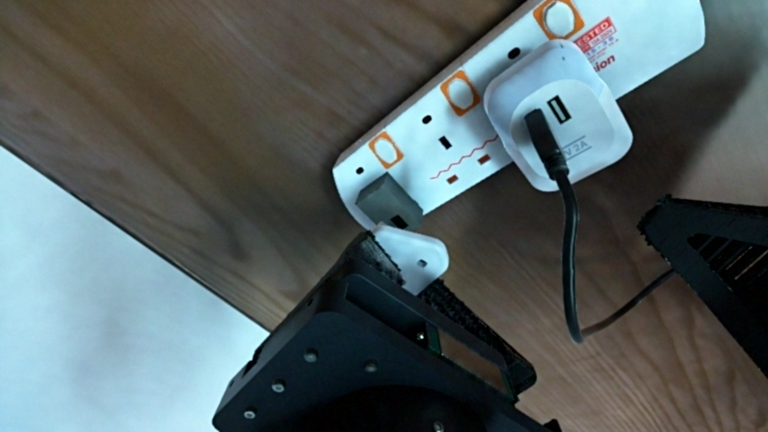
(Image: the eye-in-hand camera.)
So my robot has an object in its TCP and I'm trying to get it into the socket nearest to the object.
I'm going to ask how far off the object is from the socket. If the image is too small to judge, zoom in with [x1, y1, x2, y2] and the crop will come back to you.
[330, 170, 430, 270]
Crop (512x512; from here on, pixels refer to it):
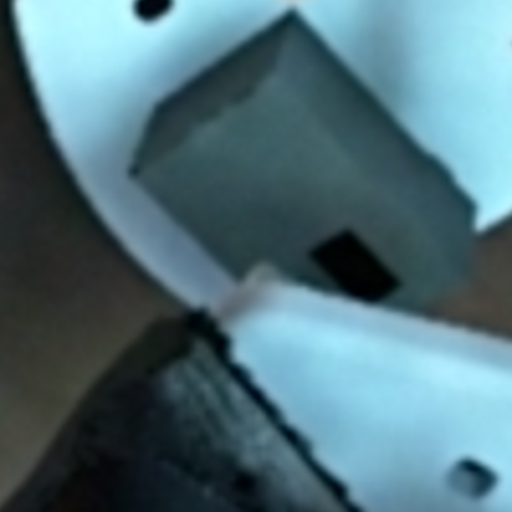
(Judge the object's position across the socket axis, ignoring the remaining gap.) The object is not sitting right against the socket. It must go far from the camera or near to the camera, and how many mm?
Far from the camera, by 5 mm.
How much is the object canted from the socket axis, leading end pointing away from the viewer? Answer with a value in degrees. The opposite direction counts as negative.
1
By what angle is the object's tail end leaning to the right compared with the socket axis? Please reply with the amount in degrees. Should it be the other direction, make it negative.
1
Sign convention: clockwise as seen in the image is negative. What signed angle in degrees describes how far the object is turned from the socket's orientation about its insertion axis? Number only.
15
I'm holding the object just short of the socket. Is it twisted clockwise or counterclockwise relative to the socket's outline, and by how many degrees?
Counterclockwise, 15 degrees.
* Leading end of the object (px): (282,281)
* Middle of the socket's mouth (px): (355,269)
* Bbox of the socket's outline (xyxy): [305, 226, 404, 310]
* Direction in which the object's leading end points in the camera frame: [0.15, -0.57, 0.81]
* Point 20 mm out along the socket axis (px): (333,374)
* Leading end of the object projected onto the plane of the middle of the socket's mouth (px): (297,221)
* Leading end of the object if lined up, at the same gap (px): (342,330)
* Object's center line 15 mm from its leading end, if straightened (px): (261,364)
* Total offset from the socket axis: 10 mm
